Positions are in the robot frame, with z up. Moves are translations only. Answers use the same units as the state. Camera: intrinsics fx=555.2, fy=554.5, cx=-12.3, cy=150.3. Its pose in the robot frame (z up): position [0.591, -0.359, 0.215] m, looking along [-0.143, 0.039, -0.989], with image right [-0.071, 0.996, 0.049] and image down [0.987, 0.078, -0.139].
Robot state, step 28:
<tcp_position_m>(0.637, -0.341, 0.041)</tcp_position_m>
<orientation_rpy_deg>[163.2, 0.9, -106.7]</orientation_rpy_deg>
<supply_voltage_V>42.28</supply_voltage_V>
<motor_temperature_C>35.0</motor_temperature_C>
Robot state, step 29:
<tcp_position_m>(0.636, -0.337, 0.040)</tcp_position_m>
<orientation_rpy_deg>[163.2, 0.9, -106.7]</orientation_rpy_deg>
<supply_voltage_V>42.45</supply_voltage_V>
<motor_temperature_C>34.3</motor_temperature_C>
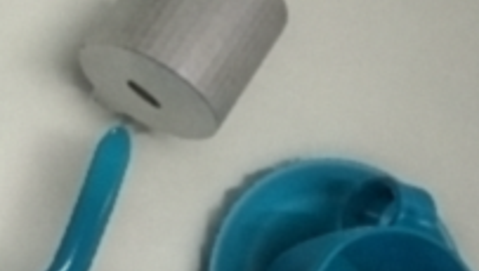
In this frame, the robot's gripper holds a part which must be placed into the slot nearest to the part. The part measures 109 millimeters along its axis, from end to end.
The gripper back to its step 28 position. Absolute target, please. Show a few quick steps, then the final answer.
Now at (0.636, -0.337, 0.040)
Move by (0.001, -0.004, 0.001)
x: 0.636 + 0.001 = 0.637
y: -0.337 - 0.004 = -0.341
z: 0.040 + 0.001 = 0.041
Answer: (0.637, -0.341, 0.041)

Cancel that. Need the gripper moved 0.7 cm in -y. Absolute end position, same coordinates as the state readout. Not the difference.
(0.636, -0.344, 0.040)

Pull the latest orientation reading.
[163.2, 0.9, -106.7]
